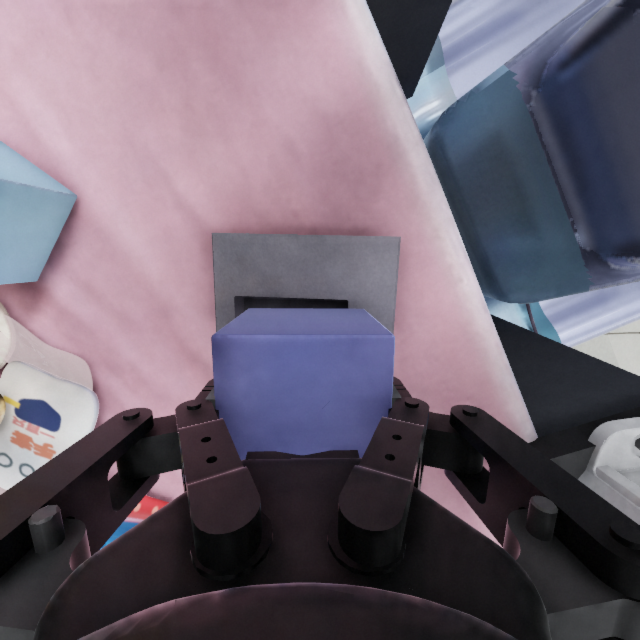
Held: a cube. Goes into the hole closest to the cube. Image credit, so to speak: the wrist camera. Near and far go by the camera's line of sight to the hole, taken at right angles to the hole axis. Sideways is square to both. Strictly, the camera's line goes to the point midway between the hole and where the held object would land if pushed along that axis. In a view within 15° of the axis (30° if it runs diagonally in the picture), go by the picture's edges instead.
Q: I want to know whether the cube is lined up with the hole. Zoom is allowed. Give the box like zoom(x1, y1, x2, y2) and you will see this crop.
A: zoom(160, 250, 460, 550)
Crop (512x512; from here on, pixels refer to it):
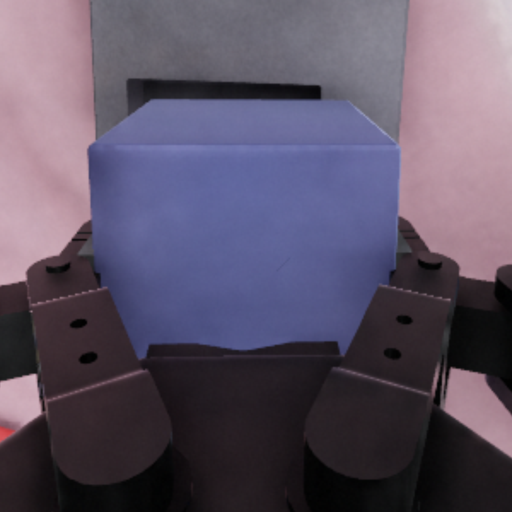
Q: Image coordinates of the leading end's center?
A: [250, 201]
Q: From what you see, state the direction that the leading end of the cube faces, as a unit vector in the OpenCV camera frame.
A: [-0.03, -0.18, 0.98]
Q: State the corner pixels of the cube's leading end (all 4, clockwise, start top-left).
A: [149, 98], [349, 99], [342, 295], [156, 296]
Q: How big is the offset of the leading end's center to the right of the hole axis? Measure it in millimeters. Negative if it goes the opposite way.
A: +11.7
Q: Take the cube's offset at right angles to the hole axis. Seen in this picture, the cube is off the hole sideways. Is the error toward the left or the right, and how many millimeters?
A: Toward the right, 11.7 mm
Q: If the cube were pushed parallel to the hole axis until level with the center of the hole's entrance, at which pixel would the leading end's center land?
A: [252, 194]
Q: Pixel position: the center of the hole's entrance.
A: [222, 182]
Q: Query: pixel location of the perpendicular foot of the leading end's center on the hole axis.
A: [218, 187]
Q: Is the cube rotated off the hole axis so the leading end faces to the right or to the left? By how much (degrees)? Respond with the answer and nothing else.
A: 5° left
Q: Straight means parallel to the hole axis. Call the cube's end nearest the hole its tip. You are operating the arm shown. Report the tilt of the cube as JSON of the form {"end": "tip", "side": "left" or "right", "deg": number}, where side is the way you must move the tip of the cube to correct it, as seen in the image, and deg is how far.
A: {"end": "tip", "side": "right", "deg": 5}
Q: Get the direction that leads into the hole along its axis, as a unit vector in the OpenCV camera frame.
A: [0.08, -0.21, 0.98]
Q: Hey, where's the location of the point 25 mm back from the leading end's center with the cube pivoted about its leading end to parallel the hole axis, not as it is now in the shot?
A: [239, 230]
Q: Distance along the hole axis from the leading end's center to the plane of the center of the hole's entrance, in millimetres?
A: 6.3 mm
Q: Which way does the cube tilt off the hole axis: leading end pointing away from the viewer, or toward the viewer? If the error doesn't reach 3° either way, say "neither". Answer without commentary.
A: away
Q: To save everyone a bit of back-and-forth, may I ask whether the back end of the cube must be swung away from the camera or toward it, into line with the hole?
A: Away
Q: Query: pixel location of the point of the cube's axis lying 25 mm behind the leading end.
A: [249, 228]
